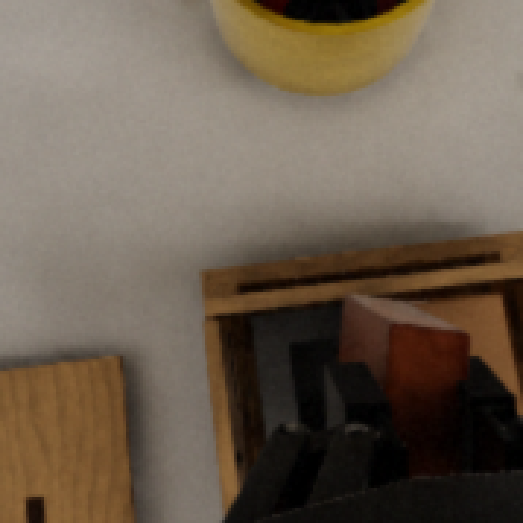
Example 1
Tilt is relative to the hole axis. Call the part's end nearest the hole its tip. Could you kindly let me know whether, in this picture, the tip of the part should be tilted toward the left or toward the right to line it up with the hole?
The tip should be tilted toward the right.
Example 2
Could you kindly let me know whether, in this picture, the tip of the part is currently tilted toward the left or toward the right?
The tip is tilted toward the left.
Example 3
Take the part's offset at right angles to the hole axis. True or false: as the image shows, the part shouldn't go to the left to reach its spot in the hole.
False
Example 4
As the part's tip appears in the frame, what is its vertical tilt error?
Tip tilted up
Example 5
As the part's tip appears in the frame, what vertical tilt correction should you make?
Tip tilted down
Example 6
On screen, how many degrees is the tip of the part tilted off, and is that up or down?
6°, up
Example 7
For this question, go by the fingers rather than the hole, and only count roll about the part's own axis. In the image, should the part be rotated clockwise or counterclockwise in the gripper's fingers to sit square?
counterclockwise
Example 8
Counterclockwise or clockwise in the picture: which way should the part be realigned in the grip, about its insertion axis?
counterclockwise
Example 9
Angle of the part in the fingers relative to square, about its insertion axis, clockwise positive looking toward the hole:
+10°
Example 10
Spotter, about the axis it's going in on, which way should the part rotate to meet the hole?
Counterclockwise
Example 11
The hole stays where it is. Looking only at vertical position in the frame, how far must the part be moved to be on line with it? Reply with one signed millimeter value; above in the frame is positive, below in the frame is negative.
-10.5 mm
